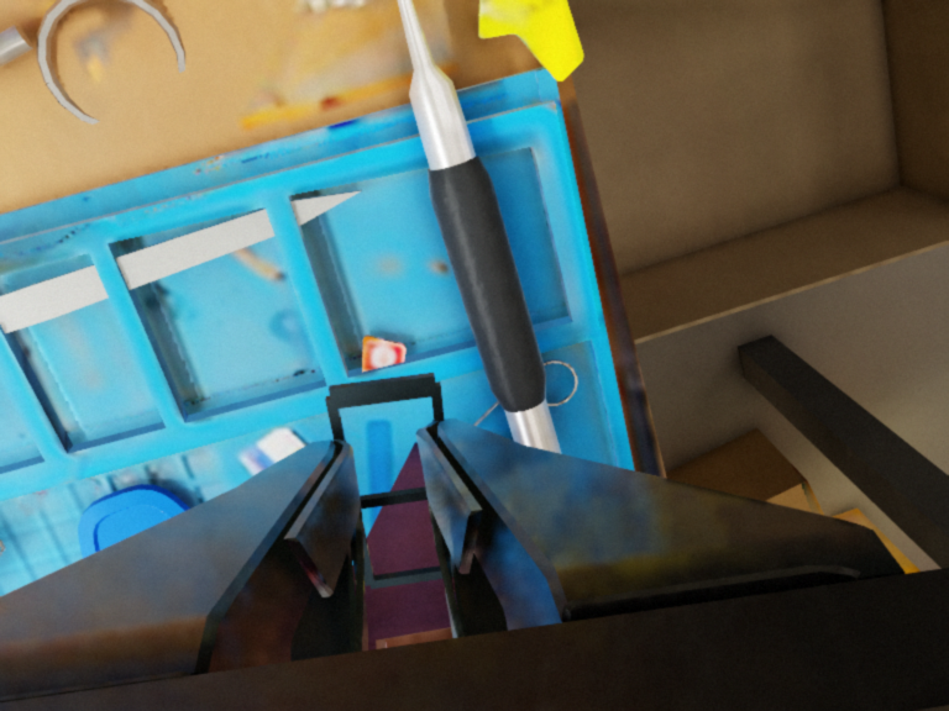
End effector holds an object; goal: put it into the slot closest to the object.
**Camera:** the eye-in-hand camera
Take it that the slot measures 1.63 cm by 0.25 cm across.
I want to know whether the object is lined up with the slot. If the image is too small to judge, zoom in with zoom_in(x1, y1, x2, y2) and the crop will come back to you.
zoom_in(200, 271, 640, 711)
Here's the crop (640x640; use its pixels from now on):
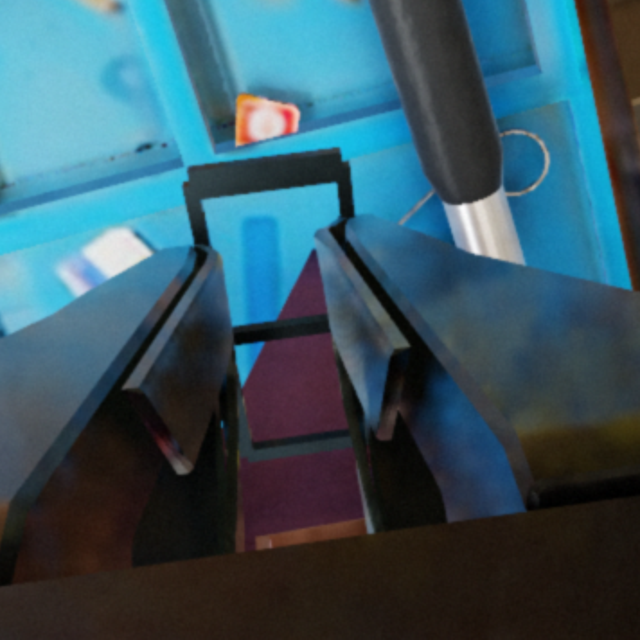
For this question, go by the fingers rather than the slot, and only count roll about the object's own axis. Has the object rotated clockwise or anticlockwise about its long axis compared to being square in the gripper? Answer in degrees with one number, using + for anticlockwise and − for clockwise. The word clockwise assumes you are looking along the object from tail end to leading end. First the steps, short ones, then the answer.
Across its leading end, its midline runs from (241, 459) to (377, 440)
Square in the fingers, that would run from (241, 460) to (376, 439)
So it's rolled about 1° clockwise
So: -1
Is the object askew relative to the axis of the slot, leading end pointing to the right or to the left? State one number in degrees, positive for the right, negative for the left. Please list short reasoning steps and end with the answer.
Leading end at (309, 449)
30 mm back along its center line: (270, 186)
If it were straight, that would be at (265, 188)
The difference has a component of 5.5 px to the right
At about 10.61 px/mm, that's 5.5 / 10.61 = 0.5 mm
Its tail end leans asin(0.5 / 30) = 1° that way, so its leading end points to the left
So: -1
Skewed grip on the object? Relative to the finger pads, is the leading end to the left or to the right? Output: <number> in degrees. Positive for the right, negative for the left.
1
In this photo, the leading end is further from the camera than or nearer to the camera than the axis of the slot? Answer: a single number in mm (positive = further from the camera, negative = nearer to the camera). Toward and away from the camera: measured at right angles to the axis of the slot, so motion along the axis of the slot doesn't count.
3.7
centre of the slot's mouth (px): (348, 530)
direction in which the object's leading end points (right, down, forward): [0.10, 0.93, 0.37]
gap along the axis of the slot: 8.1 mm
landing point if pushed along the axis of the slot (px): (320, 512)
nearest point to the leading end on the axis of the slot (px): (337, 466)
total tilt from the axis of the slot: 1 deg
